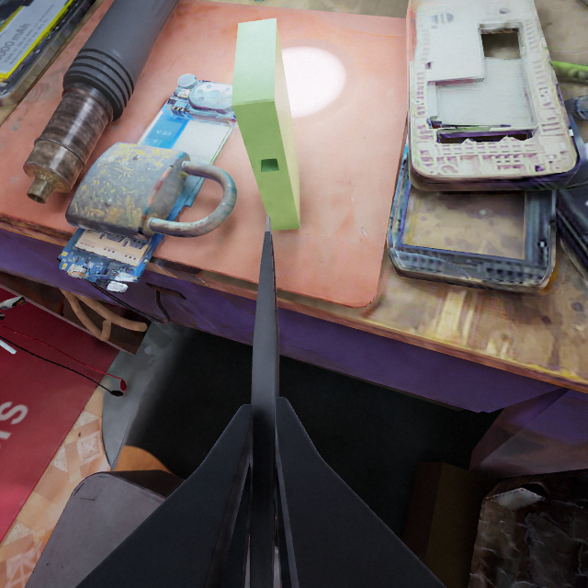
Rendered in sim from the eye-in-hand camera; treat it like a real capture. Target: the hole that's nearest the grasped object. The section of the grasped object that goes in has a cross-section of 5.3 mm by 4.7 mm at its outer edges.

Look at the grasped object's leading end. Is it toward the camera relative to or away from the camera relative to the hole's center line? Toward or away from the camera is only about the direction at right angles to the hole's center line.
toward
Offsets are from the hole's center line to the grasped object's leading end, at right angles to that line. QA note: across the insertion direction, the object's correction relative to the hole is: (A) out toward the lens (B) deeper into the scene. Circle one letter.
B
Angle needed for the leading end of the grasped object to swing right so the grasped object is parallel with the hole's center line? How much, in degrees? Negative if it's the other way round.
0
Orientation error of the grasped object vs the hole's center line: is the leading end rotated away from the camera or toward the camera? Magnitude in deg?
toward, 5°
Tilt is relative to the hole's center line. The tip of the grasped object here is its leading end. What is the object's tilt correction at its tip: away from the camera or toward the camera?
The tip needs 5° away from the camera.
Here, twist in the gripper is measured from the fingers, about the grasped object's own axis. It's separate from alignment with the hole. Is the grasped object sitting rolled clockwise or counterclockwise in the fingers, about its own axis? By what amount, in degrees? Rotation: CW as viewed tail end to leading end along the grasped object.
counterclockwise, 16°
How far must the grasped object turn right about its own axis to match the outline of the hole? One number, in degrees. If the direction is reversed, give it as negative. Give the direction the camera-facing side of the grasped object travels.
+6
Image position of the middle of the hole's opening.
(268, 165)
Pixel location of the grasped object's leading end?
(268, 215)
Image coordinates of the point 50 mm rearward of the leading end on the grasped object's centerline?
(265, 359)
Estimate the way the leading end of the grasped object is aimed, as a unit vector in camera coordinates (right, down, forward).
[0.00, -0.95, 0.33]
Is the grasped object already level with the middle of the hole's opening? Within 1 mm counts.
no
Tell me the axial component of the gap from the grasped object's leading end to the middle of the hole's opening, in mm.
24.5 mm
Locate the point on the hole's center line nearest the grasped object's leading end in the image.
(267, 219)
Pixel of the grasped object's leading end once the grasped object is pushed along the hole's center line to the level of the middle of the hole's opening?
(270, 161)
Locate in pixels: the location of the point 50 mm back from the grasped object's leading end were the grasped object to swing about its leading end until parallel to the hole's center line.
(265, 356)
